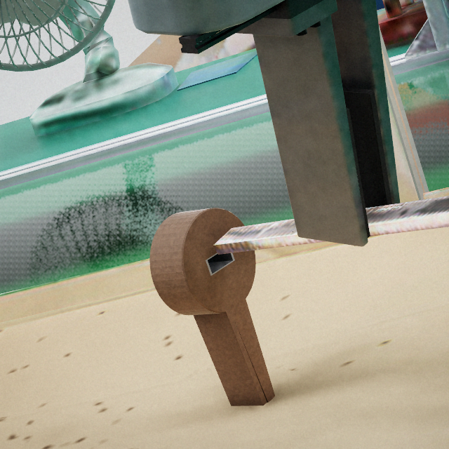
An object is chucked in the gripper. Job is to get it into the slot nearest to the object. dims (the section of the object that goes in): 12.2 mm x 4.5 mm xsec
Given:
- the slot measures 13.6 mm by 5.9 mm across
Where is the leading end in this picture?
(223, 241)
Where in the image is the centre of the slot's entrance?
(220, 260)
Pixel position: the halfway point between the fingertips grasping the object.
(349, 225)
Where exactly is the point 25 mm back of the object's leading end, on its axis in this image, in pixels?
(268, 235)
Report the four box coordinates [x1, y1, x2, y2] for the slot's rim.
[207, 246, 233, 273]
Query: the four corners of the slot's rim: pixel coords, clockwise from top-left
(207, 260), (228, 246), (233, 260), (212, 273)
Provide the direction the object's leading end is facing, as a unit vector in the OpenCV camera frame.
[-0.71, 0.10, 0.70]
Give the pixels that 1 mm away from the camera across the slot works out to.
1.7
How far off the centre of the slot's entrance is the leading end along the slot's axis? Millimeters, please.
3.7 mm
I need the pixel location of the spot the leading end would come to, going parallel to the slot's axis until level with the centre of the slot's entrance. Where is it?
(217, 242)
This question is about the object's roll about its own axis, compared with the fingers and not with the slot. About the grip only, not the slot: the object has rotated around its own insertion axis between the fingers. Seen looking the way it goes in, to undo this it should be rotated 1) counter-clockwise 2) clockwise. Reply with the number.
2
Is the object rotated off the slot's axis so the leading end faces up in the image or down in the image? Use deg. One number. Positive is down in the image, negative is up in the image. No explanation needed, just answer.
1
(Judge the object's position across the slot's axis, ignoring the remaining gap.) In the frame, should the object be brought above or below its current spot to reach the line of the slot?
Below
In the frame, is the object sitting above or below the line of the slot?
Above
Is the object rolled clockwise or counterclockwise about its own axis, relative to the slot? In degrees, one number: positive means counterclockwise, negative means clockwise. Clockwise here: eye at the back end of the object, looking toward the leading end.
12
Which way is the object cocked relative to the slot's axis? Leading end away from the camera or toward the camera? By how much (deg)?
1 degree away
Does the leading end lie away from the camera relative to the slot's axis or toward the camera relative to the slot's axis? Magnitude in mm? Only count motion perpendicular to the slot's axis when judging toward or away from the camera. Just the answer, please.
0.8 mm toward
